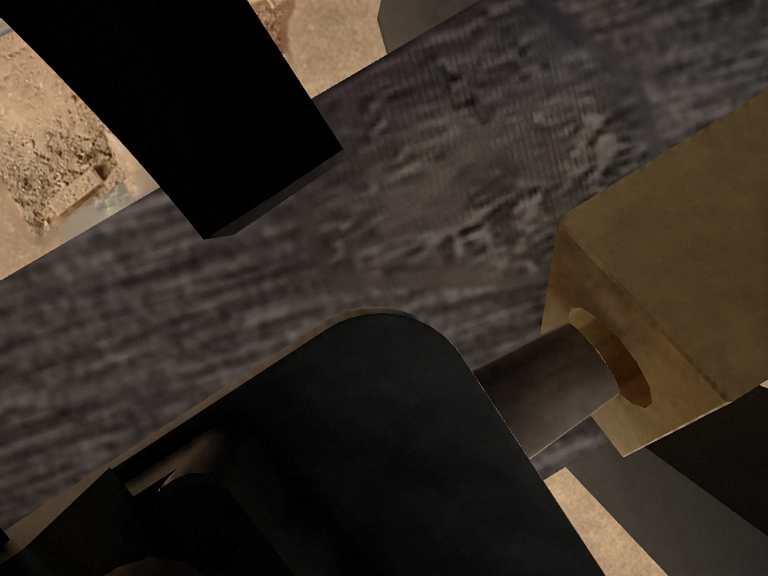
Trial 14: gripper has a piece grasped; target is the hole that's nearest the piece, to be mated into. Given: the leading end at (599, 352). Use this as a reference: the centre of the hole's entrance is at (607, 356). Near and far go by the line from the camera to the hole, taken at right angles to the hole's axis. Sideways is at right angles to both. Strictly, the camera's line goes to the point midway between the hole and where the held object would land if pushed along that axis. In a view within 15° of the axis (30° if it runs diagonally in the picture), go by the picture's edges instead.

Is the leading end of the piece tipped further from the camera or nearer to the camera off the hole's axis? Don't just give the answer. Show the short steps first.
If it were straight, the piece would be seen about 73° from end-on
It's seen about 79° from end-on
Its rear end leans 79 - 73 = 6° further from the camera, so its leading end points nearer to the camera
Answer: nearer
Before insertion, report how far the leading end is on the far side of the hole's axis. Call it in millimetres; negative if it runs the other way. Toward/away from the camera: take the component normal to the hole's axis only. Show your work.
Leading end at (599, 352), hole at (607, 356)
Gap along the axis ≈ 3.1 mm
Pushed straight in, it lands at (611, 344)
Its miss has a component of 11.1 px nearer to the camera
Scale that way ≈ 1.49 px/mm
Offset = 11.1 / 1.49 = 7.4 mm
Answer: -7.4
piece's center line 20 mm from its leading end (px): (518, 401)
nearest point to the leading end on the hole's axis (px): (595, 363)
